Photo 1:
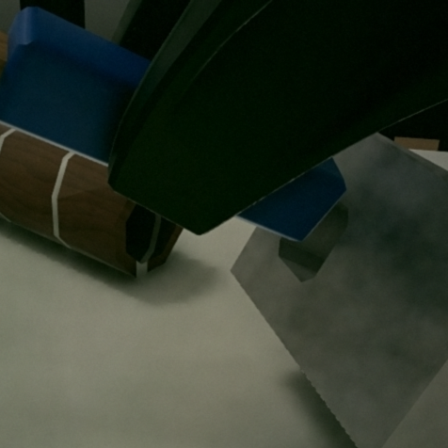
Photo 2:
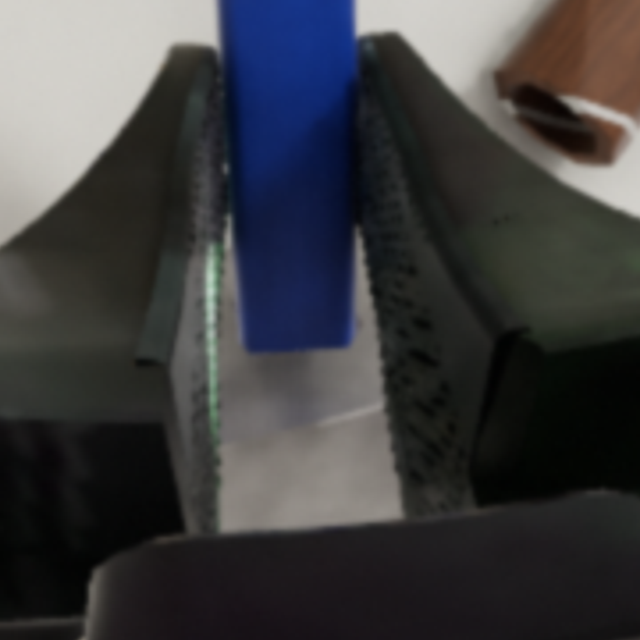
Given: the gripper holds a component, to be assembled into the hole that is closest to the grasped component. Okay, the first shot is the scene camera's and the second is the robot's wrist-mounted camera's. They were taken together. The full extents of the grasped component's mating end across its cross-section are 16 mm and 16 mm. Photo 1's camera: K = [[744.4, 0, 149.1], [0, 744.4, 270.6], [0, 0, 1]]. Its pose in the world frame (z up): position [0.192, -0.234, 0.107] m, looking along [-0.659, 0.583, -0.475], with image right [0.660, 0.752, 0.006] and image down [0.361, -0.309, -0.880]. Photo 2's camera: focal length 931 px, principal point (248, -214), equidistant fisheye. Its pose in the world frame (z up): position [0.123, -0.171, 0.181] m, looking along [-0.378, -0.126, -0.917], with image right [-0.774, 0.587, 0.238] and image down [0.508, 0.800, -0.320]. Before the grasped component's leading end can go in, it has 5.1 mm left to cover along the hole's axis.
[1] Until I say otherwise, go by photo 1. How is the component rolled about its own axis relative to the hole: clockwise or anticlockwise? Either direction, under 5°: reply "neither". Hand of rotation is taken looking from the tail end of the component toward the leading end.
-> Clockwise
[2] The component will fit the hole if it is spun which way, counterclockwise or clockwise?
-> counterclockwise
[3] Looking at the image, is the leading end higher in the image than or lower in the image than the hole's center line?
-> Higher
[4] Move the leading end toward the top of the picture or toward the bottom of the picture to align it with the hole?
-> Down
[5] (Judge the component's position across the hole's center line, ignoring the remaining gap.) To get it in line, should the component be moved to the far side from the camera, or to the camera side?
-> To the far side from the camera, 4 mm.
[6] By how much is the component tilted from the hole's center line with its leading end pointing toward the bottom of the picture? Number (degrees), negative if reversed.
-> -1
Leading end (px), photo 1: (318, 197)
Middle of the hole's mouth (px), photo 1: (311, 233)
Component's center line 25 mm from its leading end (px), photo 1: (211, 150)
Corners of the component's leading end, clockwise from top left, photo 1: (330, 149), (353, 192), (306, 245), (287, 201)
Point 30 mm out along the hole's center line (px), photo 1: (188, 178)
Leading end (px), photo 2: (295, 326)
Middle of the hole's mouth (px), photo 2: (296, 314)
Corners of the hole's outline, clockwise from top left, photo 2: (226, 292), (329, 269), (370, 335), (258, 363)
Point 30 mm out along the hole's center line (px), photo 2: (293, 157)
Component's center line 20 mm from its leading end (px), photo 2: (292, 218)
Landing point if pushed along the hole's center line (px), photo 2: (296, 350)
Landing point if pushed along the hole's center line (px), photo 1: (338, 206)
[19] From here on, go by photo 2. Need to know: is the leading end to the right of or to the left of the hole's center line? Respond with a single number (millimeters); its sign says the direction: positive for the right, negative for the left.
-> 0
